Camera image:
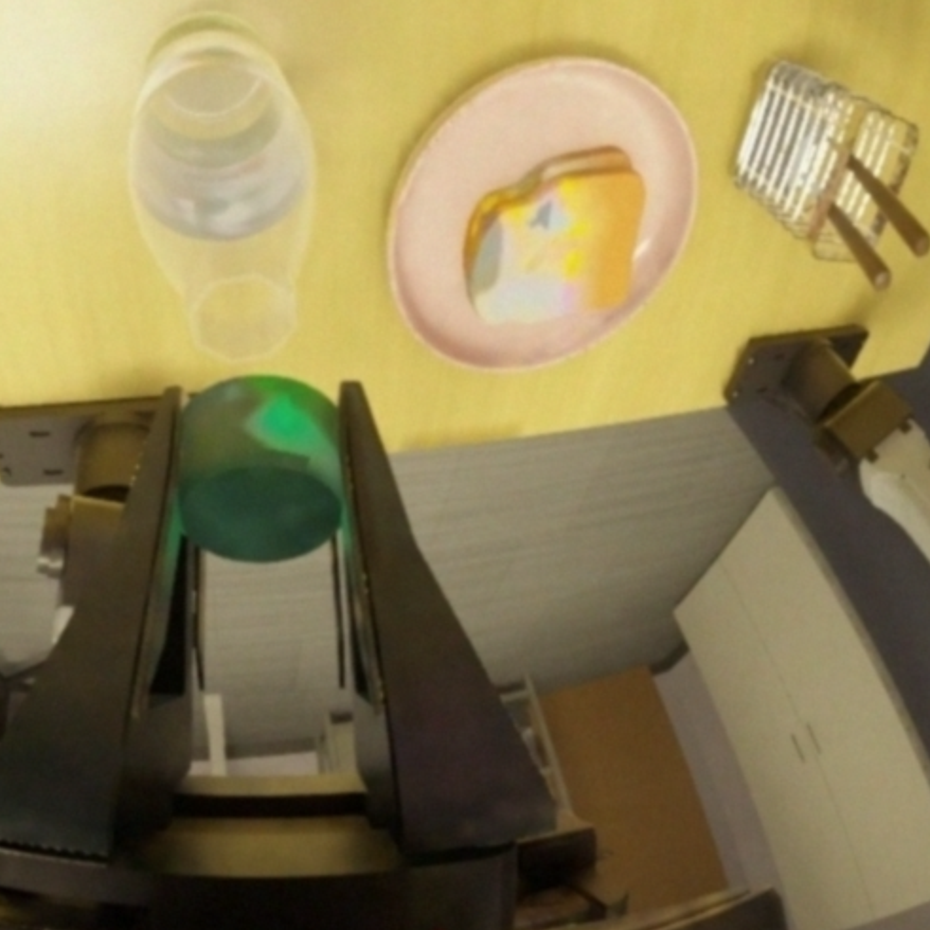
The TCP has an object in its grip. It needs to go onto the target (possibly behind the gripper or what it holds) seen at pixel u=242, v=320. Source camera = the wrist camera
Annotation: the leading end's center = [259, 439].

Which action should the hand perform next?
Tilt the object's back end 5° to the right, pivoting on its leading end. Shift the object 4 mm nearer to the camera. Then slide it straight on.
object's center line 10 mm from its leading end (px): [260, 480]
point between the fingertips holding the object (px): [259, 404]
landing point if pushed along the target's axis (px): [245, 333]
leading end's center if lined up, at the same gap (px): [257, 426]
